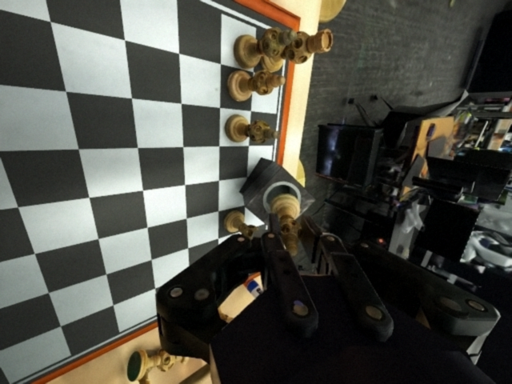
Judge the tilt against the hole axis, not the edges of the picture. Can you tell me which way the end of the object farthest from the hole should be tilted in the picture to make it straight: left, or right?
Right
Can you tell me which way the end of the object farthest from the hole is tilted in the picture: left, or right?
Left
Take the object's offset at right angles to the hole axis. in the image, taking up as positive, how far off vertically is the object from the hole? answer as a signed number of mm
-4.1 mm
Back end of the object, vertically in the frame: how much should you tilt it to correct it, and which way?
9°, up
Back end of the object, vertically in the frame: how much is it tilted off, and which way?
9°, down
